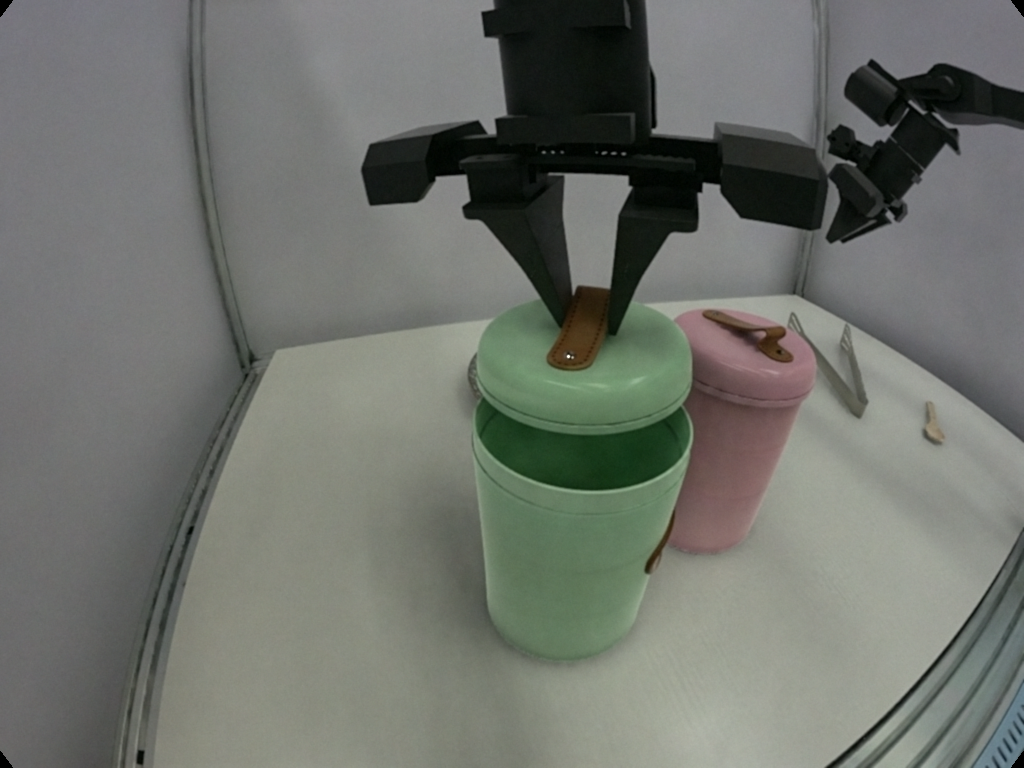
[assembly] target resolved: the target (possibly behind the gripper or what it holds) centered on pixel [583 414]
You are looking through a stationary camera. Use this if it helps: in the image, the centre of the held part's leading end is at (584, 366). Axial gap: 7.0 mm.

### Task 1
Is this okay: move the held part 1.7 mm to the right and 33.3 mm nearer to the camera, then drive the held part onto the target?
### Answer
No. Tilt the held part's back end 2° further from the camera, pivoting on its lower end. Then make that move, and guide it straight on.
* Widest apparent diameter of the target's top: 222 px
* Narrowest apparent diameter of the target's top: 130 px
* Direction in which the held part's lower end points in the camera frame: [0.06, 0.84, 0.54]
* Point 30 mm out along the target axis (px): (588, 356)
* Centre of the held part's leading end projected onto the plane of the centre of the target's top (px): (583, 378)
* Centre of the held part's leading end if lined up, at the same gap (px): (584, 401)
